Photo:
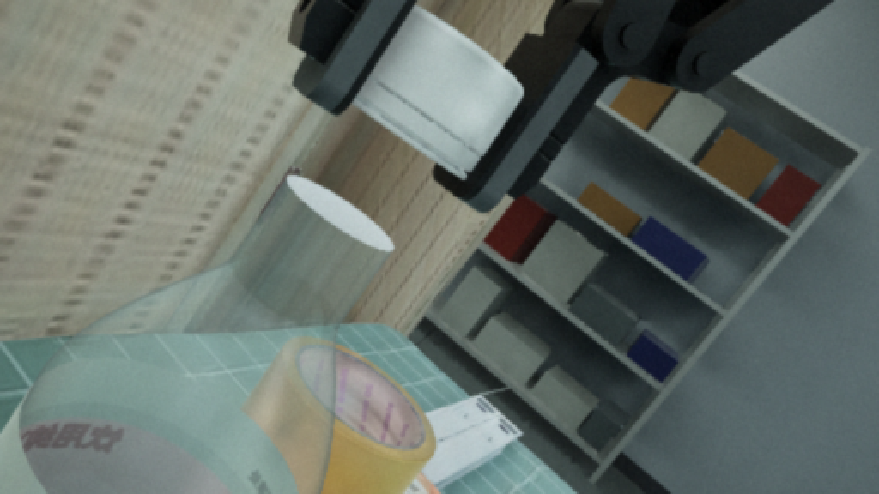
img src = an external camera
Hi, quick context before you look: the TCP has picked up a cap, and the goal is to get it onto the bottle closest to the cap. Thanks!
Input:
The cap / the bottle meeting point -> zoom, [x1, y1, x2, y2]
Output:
[190, 30, 560, 400]
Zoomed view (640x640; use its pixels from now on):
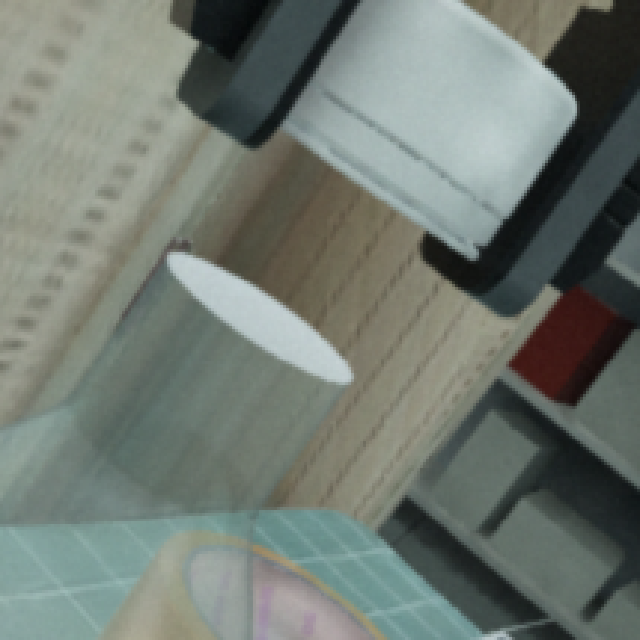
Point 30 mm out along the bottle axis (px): (409, 105)
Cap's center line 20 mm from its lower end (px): (465, 36)
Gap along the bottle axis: 19.9 mm
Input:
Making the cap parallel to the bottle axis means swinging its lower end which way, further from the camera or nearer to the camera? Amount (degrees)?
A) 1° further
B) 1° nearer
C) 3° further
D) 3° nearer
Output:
C
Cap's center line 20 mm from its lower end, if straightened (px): (467, 37)
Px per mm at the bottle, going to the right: 8.6
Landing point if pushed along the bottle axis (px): (267, 323)
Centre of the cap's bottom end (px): (364, 184)
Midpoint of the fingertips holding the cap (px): (377, 160)
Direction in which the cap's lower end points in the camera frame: [-0.57, 0.81, 0.12]
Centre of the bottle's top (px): (262, 317)
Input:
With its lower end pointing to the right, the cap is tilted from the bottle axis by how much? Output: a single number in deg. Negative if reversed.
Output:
1
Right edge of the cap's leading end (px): (474, 260)
